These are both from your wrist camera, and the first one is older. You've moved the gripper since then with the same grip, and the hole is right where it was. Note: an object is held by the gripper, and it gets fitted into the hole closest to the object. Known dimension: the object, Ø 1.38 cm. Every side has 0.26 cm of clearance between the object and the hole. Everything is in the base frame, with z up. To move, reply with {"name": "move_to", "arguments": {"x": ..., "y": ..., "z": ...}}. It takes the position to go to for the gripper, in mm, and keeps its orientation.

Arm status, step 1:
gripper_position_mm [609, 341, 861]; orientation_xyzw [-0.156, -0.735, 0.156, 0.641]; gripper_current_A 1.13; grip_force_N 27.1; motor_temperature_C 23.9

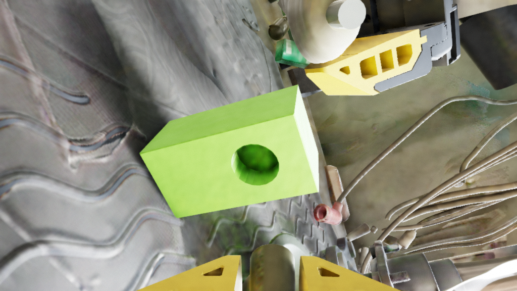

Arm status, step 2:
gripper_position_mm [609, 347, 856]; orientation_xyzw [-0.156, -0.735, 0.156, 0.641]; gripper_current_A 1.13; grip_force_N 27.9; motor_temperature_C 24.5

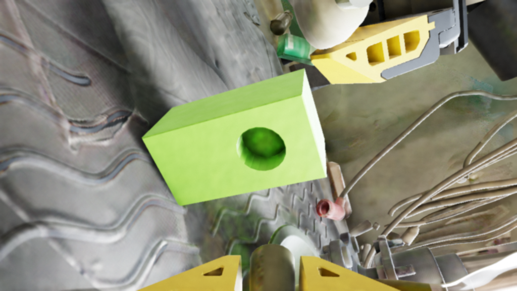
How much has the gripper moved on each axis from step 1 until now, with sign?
[0, 6, -5]
